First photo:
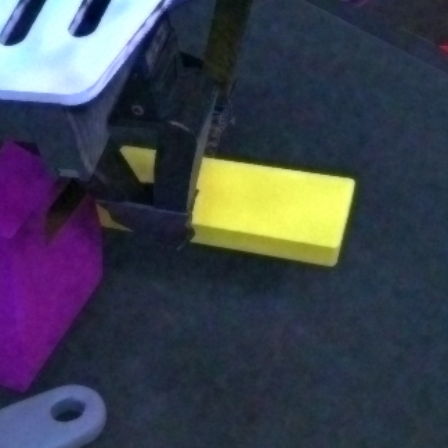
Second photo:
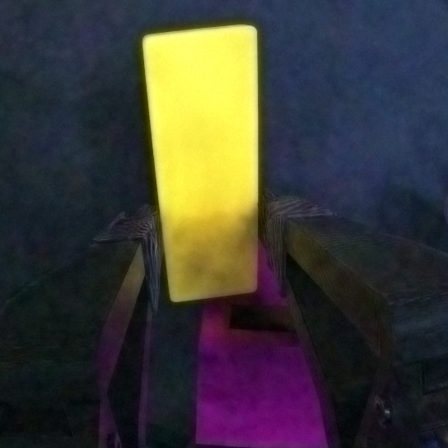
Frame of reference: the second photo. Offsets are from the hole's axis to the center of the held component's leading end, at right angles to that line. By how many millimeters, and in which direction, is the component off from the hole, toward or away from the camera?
7.1 mm away from the camera

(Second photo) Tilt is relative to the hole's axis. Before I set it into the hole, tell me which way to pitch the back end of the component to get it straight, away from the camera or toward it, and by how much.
Away from the camera by 5°

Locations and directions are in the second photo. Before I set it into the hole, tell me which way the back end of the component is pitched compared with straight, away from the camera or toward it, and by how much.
Toward the camera by 5°

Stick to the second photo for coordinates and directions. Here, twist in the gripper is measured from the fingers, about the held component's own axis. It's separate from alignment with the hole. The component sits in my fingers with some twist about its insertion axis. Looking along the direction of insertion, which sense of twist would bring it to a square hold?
Clockwise

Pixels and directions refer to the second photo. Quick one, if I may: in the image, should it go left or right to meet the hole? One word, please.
right

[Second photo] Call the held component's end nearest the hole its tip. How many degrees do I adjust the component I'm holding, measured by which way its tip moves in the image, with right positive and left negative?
-4°

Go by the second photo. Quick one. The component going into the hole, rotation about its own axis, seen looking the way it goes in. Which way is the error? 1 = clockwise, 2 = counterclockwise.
2

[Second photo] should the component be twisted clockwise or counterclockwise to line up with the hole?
clockwise
